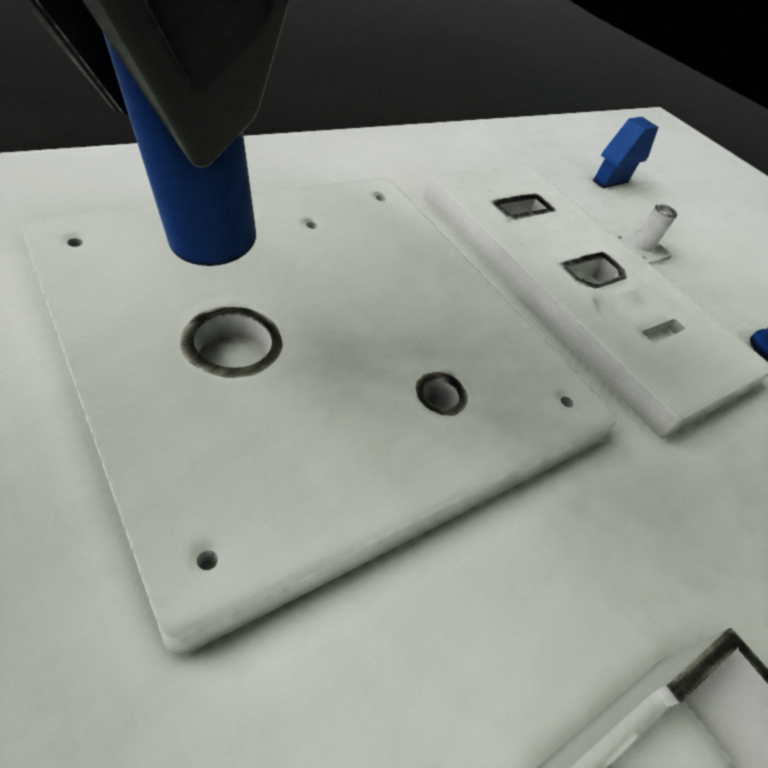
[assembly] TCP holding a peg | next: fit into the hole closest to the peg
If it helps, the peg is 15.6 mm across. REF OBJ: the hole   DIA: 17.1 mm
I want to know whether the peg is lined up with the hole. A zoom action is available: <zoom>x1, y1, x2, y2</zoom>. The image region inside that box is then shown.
<zoom>20, 140, 390, 510</zoom>
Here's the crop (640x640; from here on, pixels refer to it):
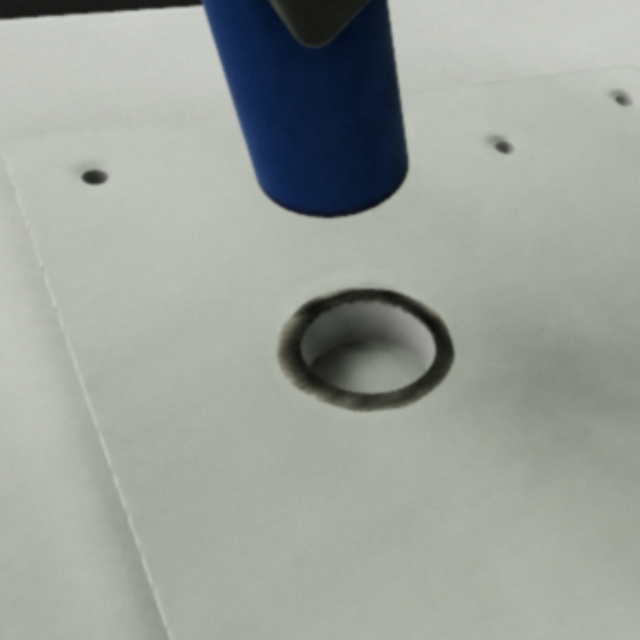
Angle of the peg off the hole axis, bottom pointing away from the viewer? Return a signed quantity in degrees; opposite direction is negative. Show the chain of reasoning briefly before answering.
If it were straight, the peg would be seen about 54° from end-on
It's seen about 49° from end-on
Its back end leans 54 - 49 = 5° toward the viewer, so its bottom points away from the viewer
Answer: 5
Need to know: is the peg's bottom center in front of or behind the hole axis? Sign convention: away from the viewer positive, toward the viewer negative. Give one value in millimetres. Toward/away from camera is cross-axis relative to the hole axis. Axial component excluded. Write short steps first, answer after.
Bottom at (333, 168), hole at (369, 344)
Gap along the axis ≈ 29.6 mm
Pushed straight in, it lands at (338, 359)
Its miss has a component of 15.7 px toward the viewer
Scale that way ≈ 5.55 px/mm
Offset = 15.7 / 5.55 = 2.8 mm
Answer: -2.8
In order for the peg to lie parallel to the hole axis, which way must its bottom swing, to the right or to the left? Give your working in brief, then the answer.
Bottom at (333, 168)
10 mm back along its center line: (316, 89)
If it were straight, that would be at (331, 83)
The difference has a component of 15.1 px to the left
At about 10.77 px/mm, that's 15.1 / 10.77 = 1.4 mm
Its back end leans asin(1.4 / 10) = 8° that way, so its bottom points to the right
Answer: Left
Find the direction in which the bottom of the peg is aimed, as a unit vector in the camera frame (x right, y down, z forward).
[-0.09, 0.55, 0.83]
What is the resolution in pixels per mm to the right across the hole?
7.9
